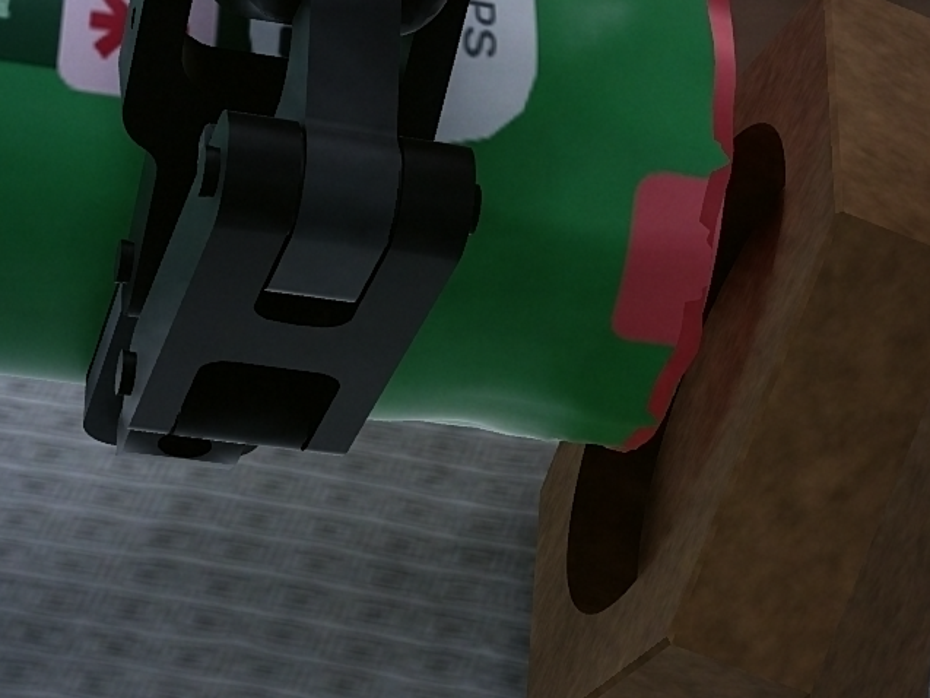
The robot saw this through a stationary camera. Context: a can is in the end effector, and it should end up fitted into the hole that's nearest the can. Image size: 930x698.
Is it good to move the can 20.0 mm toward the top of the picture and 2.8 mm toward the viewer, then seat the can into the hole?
No. That move goes the wrong way. Tilt the can's rear end 13 degrees toward the top of the picture and 2 degrees away from the viewer, pivoting on its leading end. Move the can 20.0 mm toward the bottom of the picture and 2.8 mm toward the viewer. Then guide it straight in.
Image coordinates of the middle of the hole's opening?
(671, 367)
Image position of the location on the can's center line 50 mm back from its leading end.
(293, 150)
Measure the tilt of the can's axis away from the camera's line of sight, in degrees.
75 degrees
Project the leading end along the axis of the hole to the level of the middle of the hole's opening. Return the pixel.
(720, 224)
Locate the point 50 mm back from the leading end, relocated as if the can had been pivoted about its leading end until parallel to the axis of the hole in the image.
(313, 67)
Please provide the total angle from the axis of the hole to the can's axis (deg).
13 degrees
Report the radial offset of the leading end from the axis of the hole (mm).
20.1 mm
